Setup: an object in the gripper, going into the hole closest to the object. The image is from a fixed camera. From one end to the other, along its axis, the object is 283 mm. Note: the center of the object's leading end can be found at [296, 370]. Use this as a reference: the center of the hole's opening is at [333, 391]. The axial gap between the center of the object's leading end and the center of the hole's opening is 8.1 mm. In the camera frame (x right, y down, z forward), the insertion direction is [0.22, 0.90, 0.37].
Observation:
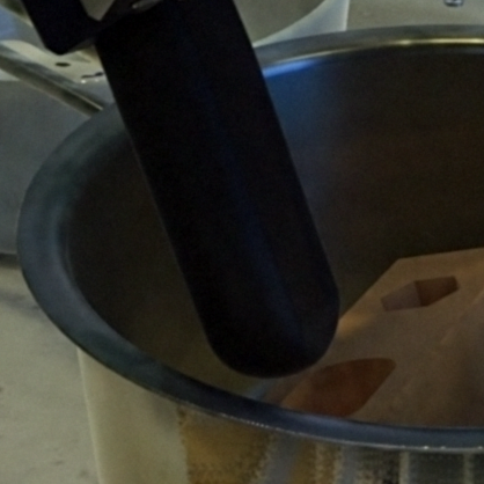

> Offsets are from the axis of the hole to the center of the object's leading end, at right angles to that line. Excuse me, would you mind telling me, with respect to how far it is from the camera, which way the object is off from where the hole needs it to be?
Too near the camera

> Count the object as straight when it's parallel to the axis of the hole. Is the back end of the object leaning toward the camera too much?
No

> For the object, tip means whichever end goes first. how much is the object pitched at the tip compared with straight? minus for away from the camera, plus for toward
+3°

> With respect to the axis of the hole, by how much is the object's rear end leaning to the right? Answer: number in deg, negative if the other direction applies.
-3

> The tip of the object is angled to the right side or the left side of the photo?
It is angled to the right side.

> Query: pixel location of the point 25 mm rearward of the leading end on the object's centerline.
[250, 254]

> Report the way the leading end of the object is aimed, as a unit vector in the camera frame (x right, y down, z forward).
[0.29, 0.90, 0.34]

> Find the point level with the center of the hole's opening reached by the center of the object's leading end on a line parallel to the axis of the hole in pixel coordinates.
[308, 407]

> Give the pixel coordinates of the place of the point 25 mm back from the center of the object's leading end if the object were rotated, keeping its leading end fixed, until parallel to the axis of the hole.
[257, 253]

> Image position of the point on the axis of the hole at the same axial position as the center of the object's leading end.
[321, 355]

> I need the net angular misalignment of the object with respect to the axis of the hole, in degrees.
4 degrees
